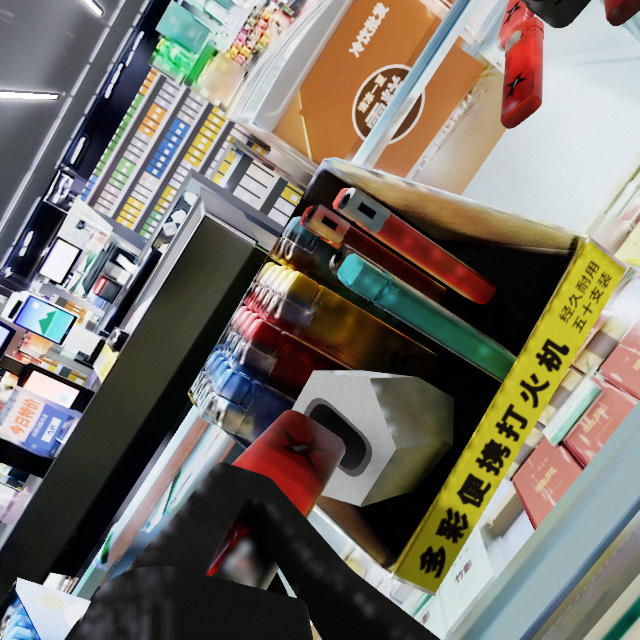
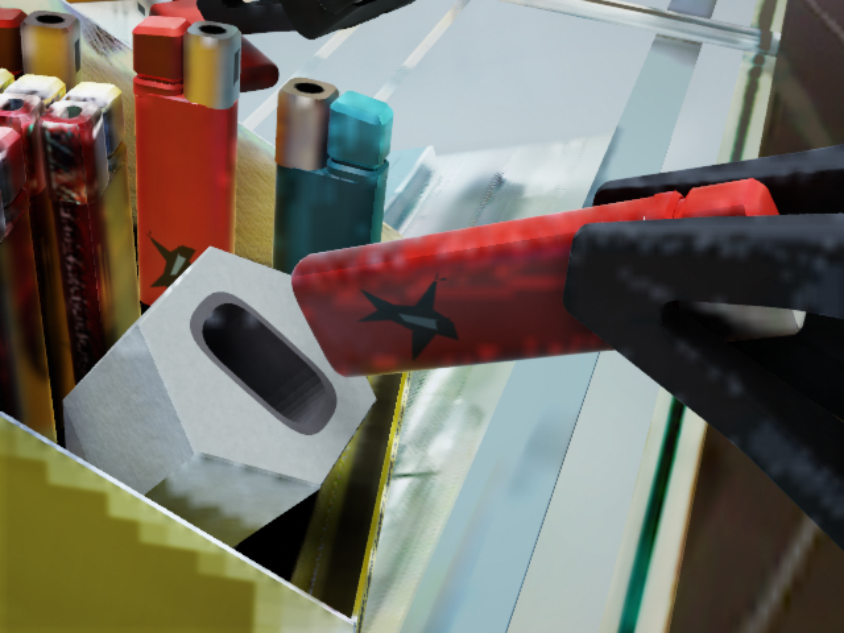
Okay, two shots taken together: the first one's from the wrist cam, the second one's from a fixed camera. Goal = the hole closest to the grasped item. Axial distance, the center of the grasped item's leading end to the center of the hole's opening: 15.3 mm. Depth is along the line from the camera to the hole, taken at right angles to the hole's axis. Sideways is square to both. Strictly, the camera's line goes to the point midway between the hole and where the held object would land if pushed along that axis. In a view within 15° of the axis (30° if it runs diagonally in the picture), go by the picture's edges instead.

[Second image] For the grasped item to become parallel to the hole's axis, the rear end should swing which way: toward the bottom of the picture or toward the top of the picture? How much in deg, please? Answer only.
26° up
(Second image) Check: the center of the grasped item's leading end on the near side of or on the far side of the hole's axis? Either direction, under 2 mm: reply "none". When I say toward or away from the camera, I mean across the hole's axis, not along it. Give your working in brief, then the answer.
The second image: leading end at (321, 318), hole at (265, 362)
The first image: leading end at (312, 434), hole at (335, 436)
Let g be the gap along the axis, d the offset away from the second image's camera, and s the offset downward in the second image
s ≈ 0.3 mm
In the second image it looks 12.3 mm out along the axis: 0.66 g + 0.75 d = 12.3
In the first image it looks 7.1 mm out along the axis: 0.6 g - 0.66 d - 0.45 s = 7.1
Solving: g = 15.3 mm, d = 2.9 mm
So: Far side
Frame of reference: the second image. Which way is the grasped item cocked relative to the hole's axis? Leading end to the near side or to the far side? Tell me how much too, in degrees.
6° to the near side
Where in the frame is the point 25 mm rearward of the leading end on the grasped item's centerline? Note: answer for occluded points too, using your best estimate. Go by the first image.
(288, 465)
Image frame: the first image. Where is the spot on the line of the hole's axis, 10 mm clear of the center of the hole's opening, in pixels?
(317, 438)
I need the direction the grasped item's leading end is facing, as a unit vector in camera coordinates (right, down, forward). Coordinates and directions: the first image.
[0.25, -0.16, 0.95]
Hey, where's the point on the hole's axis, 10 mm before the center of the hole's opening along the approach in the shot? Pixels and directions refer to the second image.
(294, 338)
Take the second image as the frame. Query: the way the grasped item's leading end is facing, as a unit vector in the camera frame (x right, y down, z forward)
[-0.85, 0.11, 0.51]
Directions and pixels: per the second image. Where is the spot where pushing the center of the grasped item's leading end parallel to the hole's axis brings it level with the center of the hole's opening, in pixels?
(276, 356)
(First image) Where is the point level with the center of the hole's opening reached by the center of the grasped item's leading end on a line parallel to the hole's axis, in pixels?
(340, 431)
